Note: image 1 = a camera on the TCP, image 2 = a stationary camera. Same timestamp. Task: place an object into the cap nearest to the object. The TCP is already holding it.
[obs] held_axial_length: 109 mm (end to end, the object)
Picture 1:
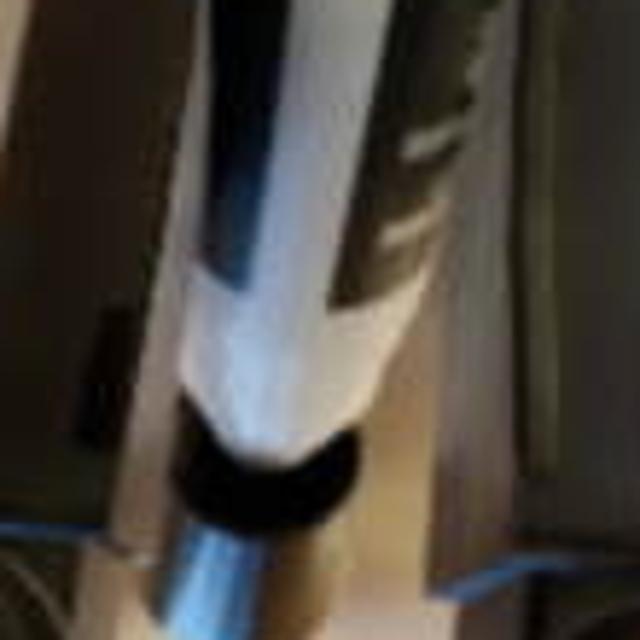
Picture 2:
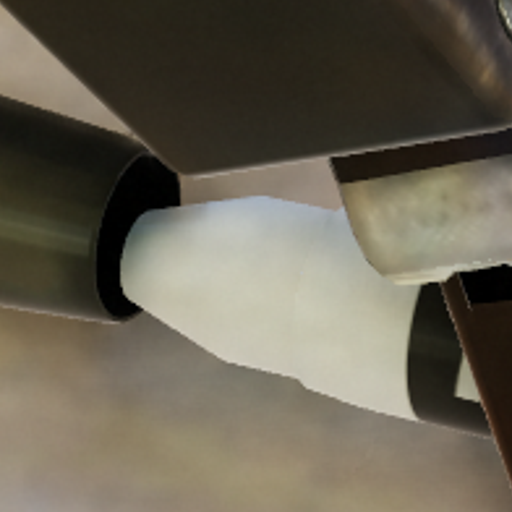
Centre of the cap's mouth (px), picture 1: [263, 446]
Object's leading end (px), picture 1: [268, 423]
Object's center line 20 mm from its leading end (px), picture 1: [294, 277]
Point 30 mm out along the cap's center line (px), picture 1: [310, 207]
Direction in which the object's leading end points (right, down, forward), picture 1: [-0.07, 0.69, 0.72]
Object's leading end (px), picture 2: [143, 255]
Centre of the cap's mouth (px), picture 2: [138, 235]
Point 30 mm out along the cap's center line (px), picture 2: [457, 310]
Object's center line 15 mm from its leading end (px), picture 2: [299, 290]
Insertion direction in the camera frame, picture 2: [-0.91, -0.19, 0.37]
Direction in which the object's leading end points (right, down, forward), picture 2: [-0.91, -0.18, 0.37]
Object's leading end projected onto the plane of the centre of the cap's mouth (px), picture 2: [137, 254]
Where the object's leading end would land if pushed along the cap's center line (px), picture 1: [267, 426]
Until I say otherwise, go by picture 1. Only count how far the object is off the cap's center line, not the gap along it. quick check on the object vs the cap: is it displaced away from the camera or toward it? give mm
away from the camera, 1.9 mm
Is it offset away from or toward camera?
Away
